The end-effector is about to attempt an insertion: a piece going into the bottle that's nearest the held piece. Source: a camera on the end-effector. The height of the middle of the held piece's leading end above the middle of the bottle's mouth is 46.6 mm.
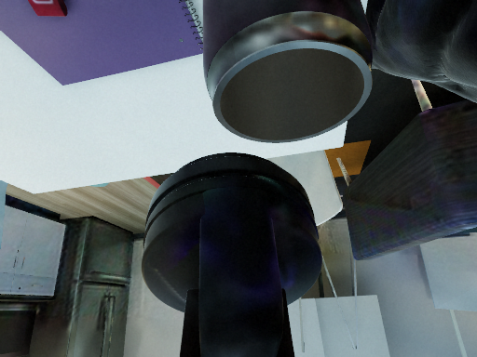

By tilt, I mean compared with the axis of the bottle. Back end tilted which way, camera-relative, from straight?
Toward the camera.

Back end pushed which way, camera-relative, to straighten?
Away from the camera.

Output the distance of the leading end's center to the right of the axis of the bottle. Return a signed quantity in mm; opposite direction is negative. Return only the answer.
-34.7

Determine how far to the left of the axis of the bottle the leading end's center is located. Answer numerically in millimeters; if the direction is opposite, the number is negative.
34.7

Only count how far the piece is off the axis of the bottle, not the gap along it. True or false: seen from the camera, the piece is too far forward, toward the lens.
False

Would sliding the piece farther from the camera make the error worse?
Yes

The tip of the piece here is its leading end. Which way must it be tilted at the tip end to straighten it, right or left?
right

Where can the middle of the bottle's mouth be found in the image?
(290, 103)

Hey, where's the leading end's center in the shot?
(230, 209)

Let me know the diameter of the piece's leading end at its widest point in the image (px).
140

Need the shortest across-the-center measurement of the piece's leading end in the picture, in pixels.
100

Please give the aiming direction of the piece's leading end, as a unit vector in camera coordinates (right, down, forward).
[-0.05, -0.63, 0.77]

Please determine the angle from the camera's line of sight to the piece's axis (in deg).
45

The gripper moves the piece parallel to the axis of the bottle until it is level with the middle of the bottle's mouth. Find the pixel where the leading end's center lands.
(226, 130)
